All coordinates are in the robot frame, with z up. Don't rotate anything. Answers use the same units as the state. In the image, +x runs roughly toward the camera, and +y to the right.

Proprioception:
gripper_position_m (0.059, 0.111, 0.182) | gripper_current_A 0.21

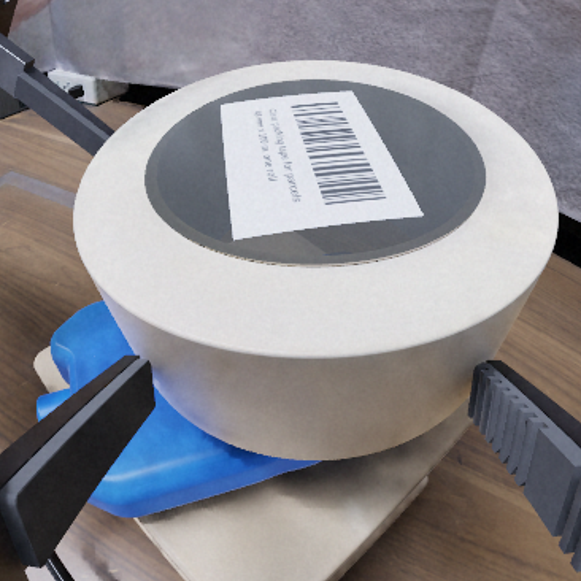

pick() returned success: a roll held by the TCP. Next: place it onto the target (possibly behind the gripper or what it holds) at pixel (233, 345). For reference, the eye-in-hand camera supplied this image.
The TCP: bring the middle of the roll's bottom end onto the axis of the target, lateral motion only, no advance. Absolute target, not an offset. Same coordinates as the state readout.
(0.064, 0.085, 0.182)

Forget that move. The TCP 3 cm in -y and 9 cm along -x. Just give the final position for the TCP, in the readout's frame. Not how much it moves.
(-0.031, 0.081, 0.182)
